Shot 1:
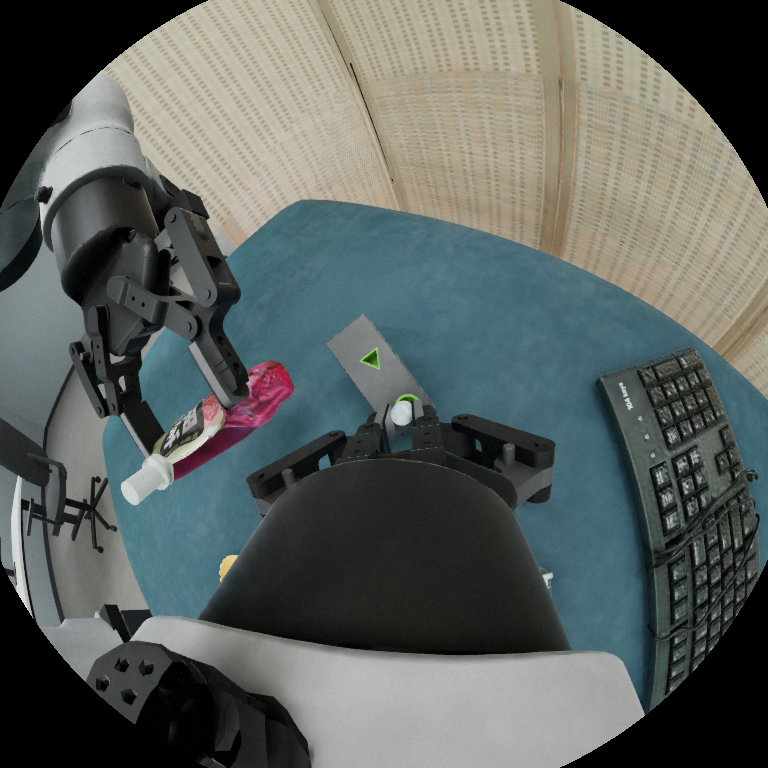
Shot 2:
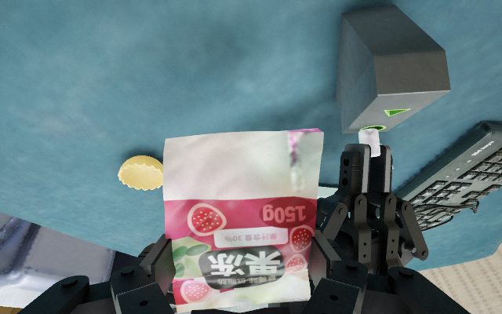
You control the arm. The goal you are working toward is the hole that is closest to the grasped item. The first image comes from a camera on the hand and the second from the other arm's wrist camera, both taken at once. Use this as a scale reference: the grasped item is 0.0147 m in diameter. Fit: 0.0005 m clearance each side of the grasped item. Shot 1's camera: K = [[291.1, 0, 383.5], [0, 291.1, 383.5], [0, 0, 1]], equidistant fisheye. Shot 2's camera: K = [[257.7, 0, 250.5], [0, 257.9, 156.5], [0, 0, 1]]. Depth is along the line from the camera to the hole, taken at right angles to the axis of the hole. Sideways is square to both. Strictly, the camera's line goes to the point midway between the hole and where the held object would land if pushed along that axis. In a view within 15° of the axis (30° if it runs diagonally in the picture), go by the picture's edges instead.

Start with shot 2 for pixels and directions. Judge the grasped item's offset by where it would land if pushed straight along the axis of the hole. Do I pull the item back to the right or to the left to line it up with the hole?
right
